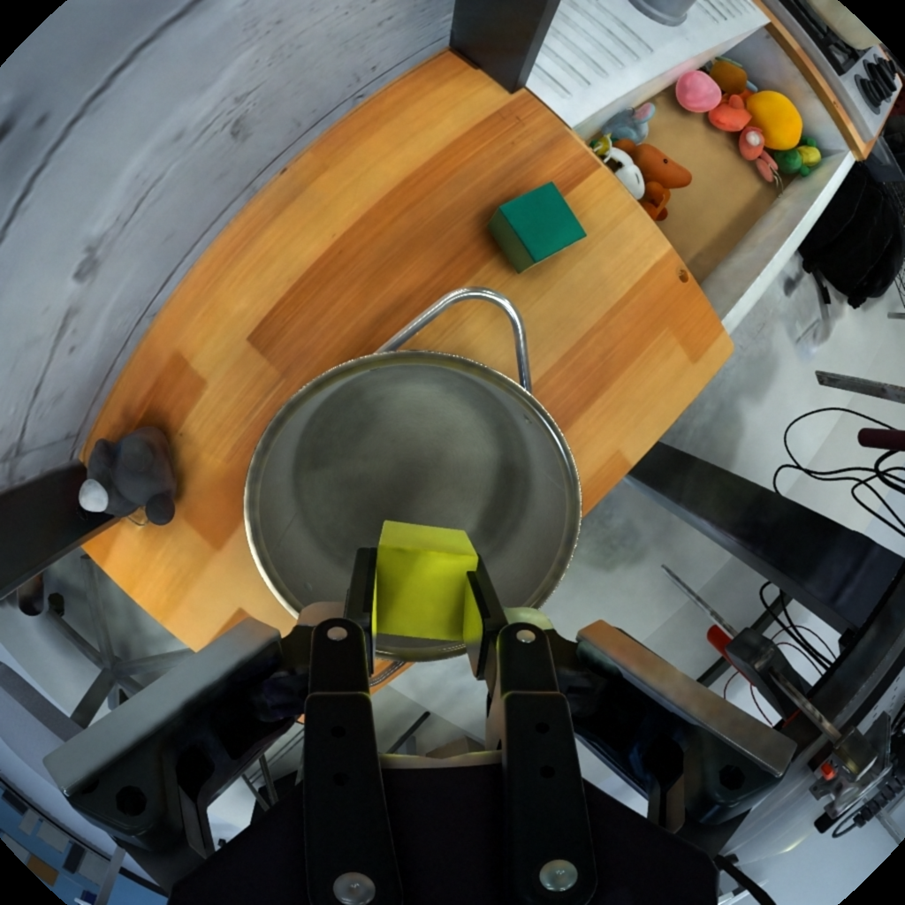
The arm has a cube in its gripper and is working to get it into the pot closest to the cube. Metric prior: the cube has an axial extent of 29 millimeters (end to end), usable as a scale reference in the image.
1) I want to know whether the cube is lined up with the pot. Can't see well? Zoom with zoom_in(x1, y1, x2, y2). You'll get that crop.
zoom_in(190, 250, 730, 790)
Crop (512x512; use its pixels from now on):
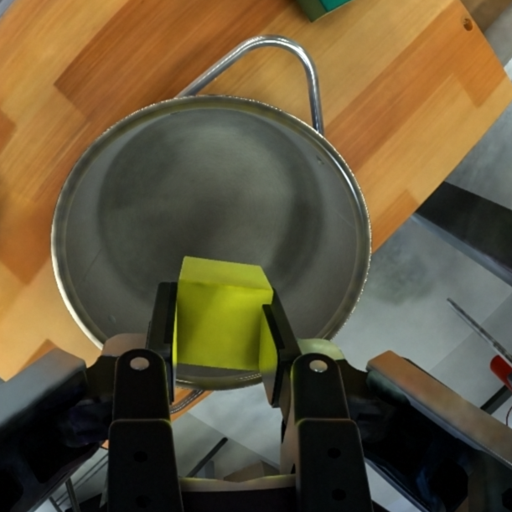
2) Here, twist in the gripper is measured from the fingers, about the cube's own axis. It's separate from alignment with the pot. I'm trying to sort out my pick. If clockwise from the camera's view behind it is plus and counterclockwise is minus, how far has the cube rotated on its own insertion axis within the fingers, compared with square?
6°
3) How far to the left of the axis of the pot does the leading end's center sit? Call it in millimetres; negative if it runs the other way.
-1.6
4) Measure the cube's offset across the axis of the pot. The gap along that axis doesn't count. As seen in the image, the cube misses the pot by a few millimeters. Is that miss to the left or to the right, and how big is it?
To the right, 1.6 mm
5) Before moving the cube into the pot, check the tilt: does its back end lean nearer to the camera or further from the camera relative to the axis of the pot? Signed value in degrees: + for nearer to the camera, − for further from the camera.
+10
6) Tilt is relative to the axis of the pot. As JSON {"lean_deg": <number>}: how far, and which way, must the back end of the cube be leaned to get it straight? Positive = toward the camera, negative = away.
{"lean_deg": -10}
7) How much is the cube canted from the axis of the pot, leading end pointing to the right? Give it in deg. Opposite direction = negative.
0
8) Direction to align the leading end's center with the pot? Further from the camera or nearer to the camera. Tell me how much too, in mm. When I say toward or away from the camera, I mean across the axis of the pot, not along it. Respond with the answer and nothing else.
nearer, 9.8 mm
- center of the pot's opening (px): [211, 267]
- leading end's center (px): [217, 296]
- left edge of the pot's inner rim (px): [58, 269]
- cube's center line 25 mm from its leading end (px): [219, 323]
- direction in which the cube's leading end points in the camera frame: [-0.11, -0.08, 0.99]
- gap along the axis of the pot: 5.4 mm
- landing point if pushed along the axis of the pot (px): [217, 290]
